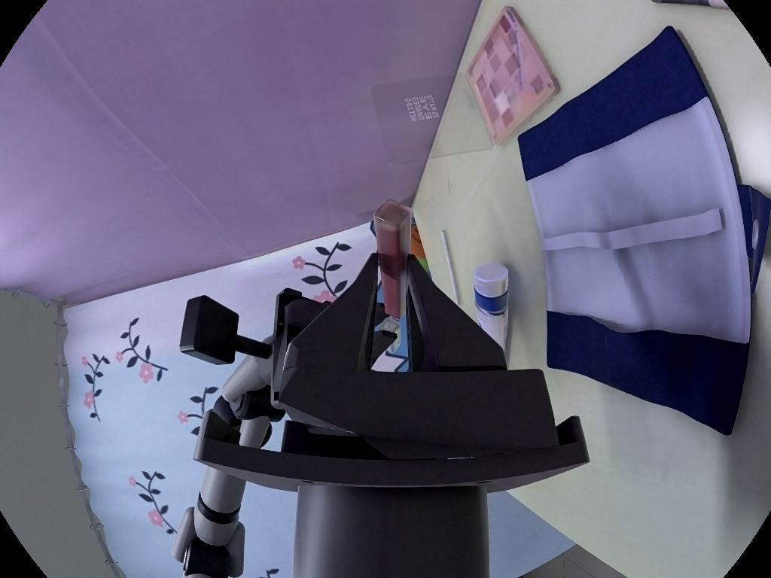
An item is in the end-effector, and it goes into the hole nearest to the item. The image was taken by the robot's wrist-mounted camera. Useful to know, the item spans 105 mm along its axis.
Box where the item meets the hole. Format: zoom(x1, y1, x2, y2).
zoom(340, 270, 440, 370)
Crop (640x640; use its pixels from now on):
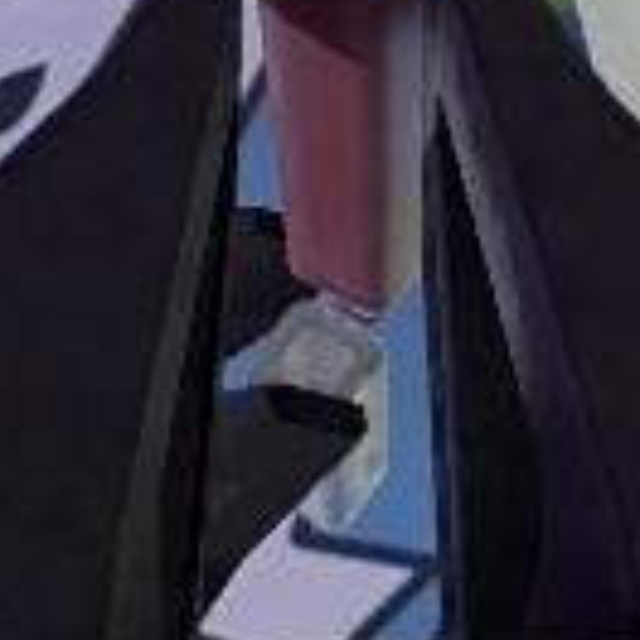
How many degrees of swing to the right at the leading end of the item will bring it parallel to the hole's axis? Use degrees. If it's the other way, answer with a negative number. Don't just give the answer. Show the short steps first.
Leading end at (364, 294)
50 mm back along its center line: (354, 67)
If it were straight, that would be at (356, 61)
The difference has a component of 2.8 px to the left
At about 11.82 px/mm, that's 2.8 / 11.82 = 0.2 mm
Its back end leans asin(0.2 / 50) = 0° that way
=> 0
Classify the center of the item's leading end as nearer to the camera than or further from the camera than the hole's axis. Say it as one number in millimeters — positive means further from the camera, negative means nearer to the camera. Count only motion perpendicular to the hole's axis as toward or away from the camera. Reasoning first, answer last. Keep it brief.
Leading end at (364, 294), hole at (315, 361)
Gap along the axis ≈ 3.2 mm
Pushed straight in, it lands at (365, 306)
Its miss has a component of 52.6 px further from the camera
Scale that way ≈ 8.49 px/mm
Offset = 52.6 / 8.49 = 6.2 mm
=> 6.2
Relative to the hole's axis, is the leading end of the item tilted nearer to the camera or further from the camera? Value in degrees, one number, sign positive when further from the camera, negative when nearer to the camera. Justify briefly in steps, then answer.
If it were straight, the item would be seen about 23° from end-on
It's seen about 23° from end-on
Its back end leans 23 - 23 = 0°
=> 0
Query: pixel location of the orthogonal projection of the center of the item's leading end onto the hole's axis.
(314, 350)
